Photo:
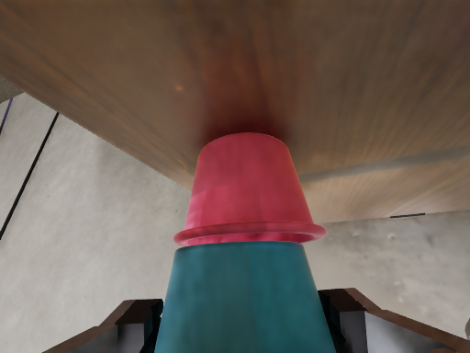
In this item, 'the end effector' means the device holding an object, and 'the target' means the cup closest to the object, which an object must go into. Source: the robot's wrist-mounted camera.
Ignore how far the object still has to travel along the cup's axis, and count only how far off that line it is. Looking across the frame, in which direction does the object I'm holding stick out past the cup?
To the left.

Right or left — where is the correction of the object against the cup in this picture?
Right

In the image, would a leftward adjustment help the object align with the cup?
No
